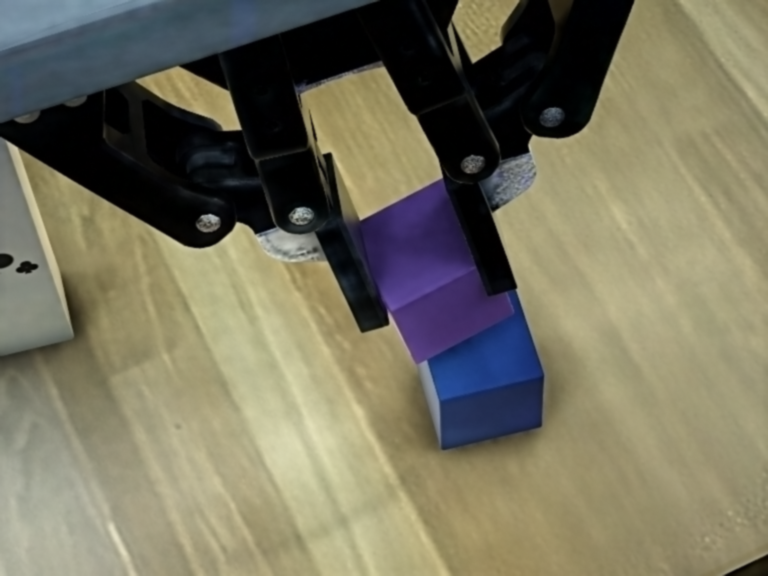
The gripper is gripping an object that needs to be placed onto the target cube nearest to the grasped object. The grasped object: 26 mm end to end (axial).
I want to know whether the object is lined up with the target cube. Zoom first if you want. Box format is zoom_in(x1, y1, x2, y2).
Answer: zoom_in(180, 140, 560, 520)
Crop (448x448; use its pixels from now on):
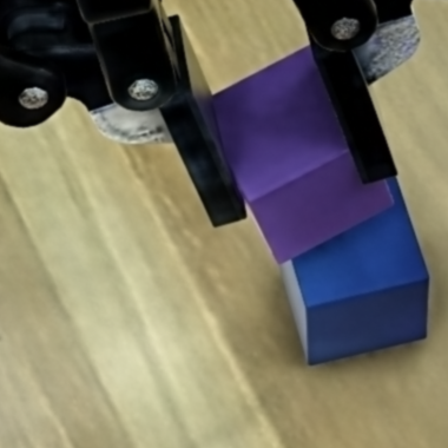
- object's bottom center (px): (310, 187)
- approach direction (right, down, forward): [0.04, 0.53, 0.85]

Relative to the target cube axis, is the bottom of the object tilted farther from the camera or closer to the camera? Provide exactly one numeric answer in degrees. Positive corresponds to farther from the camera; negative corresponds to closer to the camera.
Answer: 2

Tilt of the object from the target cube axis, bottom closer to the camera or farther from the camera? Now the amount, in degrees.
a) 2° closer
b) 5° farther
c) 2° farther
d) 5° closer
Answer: c
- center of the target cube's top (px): (351, 239)
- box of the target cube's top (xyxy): [273, 172, 431, 308]
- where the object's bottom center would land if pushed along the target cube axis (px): (311, 224)

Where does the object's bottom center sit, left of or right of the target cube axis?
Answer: left

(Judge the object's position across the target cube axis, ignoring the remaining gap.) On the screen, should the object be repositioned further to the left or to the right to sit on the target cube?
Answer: It should be repositioned further to the right.

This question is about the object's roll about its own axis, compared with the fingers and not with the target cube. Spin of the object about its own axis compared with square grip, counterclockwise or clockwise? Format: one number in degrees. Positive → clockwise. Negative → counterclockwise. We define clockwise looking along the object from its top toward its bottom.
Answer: -13
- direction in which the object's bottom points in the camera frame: [0.24, 0.50, 0.84]
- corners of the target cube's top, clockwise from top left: (273, 200), (396, 172), (431, 279), (305, 308)

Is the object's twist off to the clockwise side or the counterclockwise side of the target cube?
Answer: counterclockwise

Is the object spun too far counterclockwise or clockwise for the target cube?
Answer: Counterclockwise
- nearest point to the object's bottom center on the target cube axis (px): (351, 202)

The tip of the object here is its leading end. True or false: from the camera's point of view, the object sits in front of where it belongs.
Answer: False

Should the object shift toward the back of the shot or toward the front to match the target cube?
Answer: Toward the front
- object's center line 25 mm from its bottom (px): (281, 122)
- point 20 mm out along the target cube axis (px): (351, 186)
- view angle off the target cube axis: 31°
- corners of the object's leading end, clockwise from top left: (226, 169), (340, 110), (395, 205), (278, 267)
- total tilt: 11°
